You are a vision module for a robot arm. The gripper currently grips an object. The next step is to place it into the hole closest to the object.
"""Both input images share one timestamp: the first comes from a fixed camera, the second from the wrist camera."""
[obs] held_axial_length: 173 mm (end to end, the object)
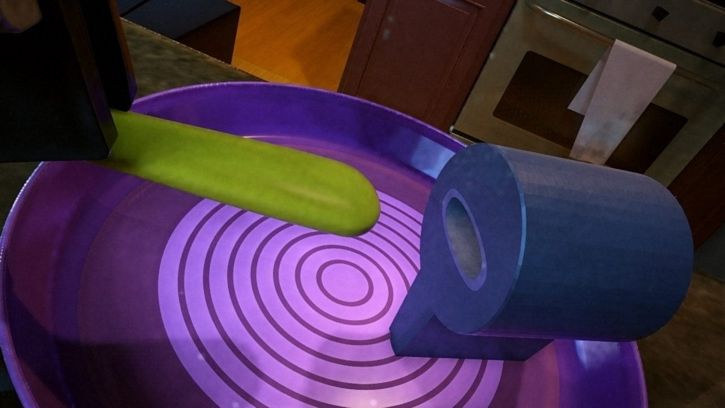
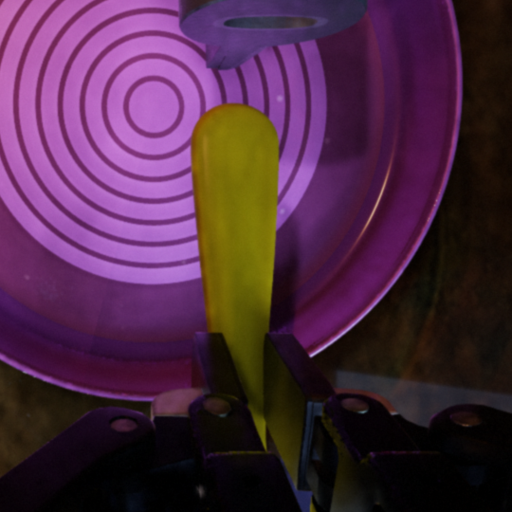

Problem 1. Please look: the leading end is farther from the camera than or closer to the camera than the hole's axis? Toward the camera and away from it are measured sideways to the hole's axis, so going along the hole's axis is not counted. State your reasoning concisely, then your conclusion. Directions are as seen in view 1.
View 1: leading end at (378, 207), hole at (462, 236)
View 2: leading end at (233, 103), hole at (270, 22)
Let g be the gap along the axis, d the offset away from view 1's camera, and s the offset downward in view 1
s ≈ -4.4 mm
In view 1 it looks 21.0 mm out along the axis: 0.86 g + 0.52 d + 0.01 s = 21.0
In view 2 it looks -9.6 mm across the axis (right is positive): -0.91 d + 0.42 s = -9.6
Solving: g = 19.3 mm, d = 8.5 mm
Answer: farther

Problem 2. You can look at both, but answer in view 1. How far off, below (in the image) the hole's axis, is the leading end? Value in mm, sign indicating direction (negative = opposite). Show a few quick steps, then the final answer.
Leading end at (378, 207), hole at (462, 236)
Gap along the axis ≈ 19.5 mm
Pushed straight in, it lands at (447, 216)
Its miss has a component of 17.6 px up in the image
Scale that way ≈ 3.97 px/mm
Offset = 17.6 / 3.97 = 4.4 mm
Answer: -4.4

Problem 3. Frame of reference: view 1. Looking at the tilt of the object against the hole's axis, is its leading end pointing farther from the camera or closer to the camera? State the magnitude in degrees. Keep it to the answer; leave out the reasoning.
farther, 3°

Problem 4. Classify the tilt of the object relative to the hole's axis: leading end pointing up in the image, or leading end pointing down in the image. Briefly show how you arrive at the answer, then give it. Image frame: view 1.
Leading end at (378, 207)
50 mm back along its center line: (168, 150)
If it were straight, that would be at (163, 177)
The difference has a component of 26.8 px up in the image
At about 4.71 px/mm, that's 26.8 / 4.71 = 5.7 mm
Its tail end leans asin(5.7 / 50) = 7° that way, so its leading end points down in the image
Answer: down
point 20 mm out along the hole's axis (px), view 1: (387, 227)
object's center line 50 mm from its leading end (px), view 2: (236, 296)
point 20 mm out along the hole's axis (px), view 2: (271, 103)
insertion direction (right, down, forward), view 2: [-0.03, -0.99, -0.10]
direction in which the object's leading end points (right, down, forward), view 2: [-0.01, -1.00, 0.02]
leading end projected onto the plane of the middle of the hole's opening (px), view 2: (232, 25)
